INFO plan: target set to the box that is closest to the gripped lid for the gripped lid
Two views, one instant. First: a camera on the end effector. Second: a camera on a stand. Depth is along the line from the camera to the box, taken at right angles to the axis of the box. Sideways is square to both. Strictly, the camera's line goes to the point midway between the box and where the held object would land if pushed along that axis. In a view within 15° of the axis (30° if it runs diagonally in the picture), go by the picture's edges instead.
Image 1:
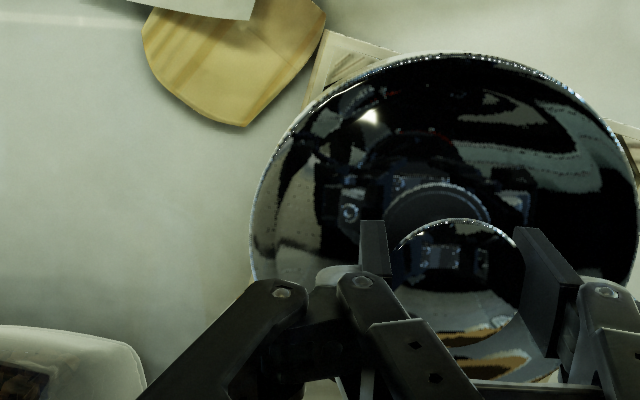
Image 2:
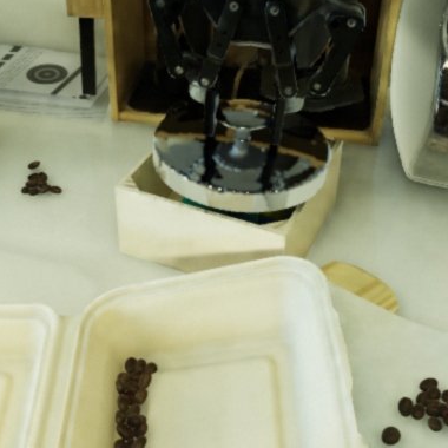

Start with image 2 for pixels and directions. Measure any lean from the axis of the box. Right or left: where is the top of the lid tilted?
right

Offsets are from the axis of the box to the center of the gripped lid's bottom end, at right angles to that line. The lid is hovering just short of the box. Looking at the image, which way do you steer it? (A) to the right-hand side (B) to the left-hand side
B

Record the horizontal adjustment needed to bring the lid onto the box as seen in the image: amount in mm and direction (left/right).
4.6 mm left

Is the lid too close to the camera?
Yes.
